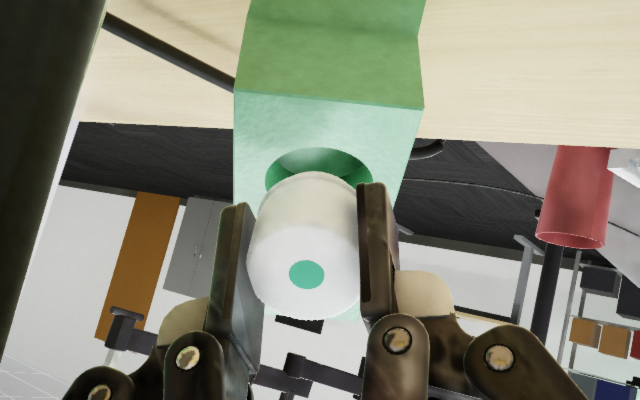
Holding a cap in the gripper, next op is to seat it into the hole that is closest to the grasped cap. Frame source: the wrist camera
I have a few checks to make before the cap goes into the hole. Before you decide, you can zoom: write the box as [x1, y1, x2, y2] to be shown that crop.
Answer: [140, 0, 500, 360]
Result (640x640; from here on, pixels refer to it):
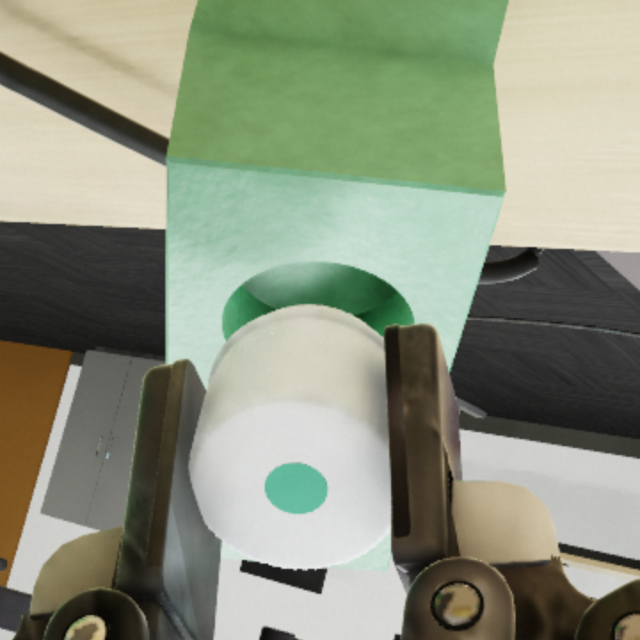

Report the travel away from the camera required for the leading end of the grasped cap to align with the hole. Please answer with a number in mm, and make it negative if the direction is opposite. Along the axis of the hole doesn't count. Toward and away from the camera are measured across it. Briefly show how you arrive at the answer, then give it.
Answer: Leading end at [312, 376], hole at [318, 329]
Gap along the axis ≈ 19.9 mm
Pushed straight in, it lands at [316, 283]
Its miss has a component of 45.8 px toward the camera
Scale that way ≈ 3.92 px/mm
Offset = 45.8 / 3.92 = 11.7 mm
=> 11.7

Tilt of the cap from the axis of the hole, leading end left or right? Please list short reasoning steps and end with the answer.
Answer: Leading end at [312, 376]
20 mm back along its center line: [301, 451]
If it were straight, that would be at [306, 485]
The difference has a component of 6.7 px left
At about 7.02 px/mm, that's 6.7 / 7.02 = 1.0 mm
Its tail end leans asin(1.0 / 20) = 3° that way, so its leading end points right
=> right

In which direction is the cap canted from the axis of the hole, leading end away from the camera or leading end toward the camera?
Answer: away
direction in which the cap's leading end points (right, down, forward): [0.07, -0.51, 0.86]
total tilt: 20°
